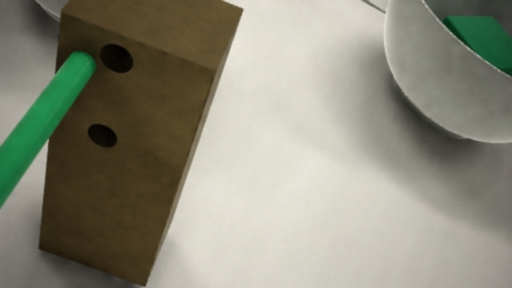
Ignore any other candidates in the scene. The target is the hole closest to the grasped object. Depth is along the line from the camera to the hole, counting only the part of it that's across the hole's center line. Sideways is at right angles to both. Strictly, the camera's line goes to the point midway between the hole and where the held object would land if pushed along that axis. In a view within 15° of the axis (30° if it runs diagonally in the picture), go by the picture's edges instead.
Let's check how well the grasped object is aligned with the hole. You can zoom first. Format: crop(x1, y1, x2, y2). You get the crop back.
crop(10, 10, 160, 160)
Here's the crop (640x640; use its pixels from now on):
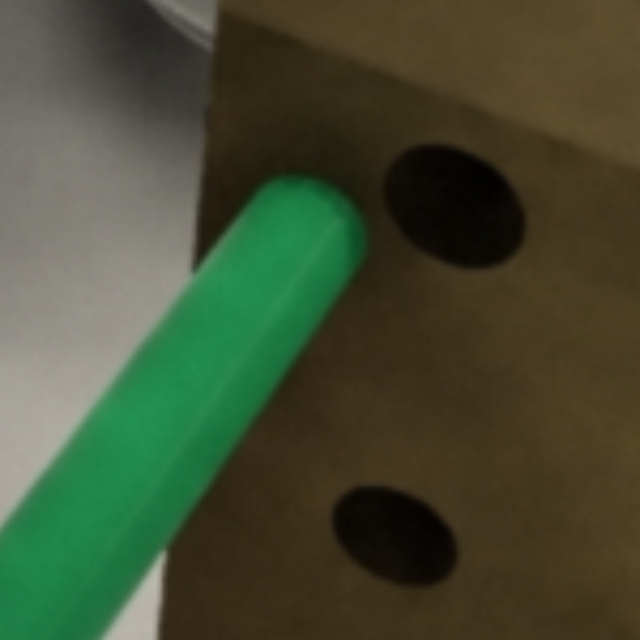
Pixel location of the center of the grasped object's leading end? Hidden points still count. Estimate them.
x=308, y=229
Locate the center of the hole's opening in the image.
x=454, y=207
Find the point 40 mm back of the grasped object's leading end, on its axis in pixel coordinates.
x=49, y=594
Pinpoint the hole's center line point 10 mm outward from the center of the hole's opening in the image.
x=397, y=293
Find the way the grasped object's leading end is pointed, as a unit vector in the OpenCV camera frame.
[0.13, -0.60, 0.79]
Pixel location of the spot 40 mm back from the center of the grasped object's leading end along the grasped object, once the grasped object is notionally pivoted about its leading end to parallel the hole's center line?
x=14, y=630
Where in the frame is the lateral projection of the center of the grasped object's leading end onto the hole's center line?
x=435, y=236
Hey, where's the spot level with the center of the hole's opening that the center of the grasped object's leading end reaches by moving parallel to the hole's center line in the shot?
x=328, y=201
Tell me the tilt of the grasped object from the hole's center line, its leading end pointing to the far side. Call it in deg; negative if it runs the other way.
+6
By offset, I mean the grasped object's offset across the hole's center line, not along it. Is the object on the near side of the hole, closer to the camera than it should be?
No
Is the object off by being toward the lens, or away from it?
Away from the lens, 5.9 mm.
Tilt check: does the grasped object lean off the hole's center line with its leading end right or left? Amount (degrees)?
Left, 1°
